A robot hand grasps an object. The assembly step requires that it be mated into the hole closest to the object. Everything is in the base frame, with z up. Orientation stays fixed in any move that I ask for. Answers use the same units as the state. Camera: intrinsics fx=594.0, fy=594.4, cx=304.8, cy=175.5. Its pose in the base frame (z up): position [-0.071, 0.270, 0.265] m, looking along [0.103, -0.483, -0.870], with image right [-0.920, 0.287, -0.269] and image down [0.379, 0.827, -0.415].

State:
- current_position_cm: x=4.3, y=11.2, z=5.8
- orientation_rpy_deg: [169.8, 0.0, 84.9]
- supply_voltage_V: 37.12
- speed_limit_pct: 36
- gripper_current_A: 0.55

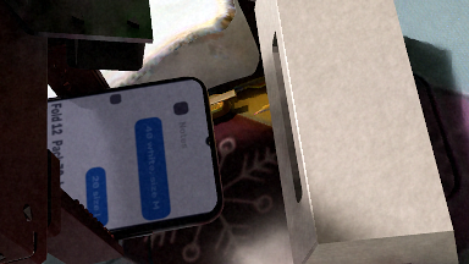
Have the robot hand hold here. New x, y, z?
x=4.3, y=11.2, z=5.8
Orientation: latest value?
[169.8, 0.0, 84.9]
